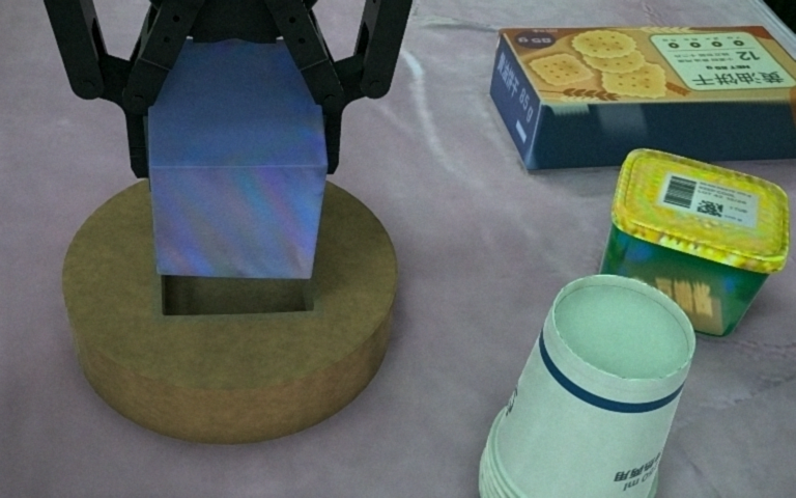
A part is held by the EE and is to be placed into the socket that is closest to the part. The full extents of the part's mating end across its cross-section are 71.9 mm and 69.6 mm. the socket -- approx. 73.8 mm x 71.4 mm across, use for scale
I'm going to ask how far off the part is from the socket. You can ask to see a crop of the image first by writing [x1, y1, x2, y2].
[0, 18, 480, 498]
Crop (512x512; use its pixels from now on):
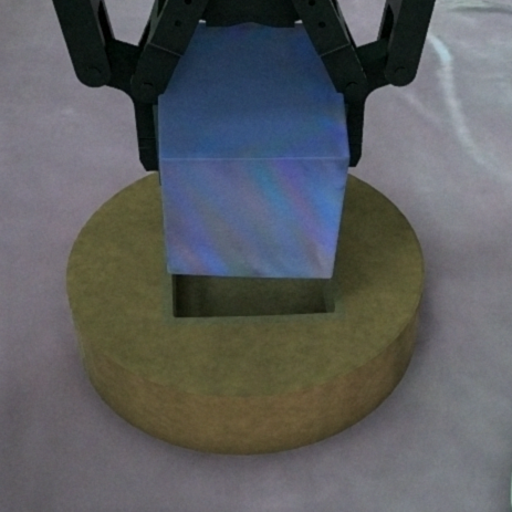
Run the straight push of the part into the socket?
No. Tilt the part's top 15 degrees farther from the camera, pivoting on its bottom. Turn it 3 degrees counterclockwise, as seen from its top. Shift the part 4.0 mm farther from the camera. Then push it straight in.
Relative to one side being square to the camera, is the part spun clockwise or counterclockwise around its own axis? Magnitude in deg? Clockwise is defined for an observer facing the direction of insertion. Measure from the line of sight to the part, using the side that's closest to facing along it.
1 degree clockwise
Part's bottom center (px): [250, 207]
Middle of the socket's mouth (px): [250, 258]
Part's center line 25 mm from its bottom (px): [249, 173]
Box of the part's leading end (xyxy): [162, 140, 332, 279]
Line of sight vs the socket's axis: 47 degrees
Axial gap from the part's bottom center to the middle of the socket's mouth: 33.8 mm
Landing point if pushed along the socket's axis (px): [251, 264]
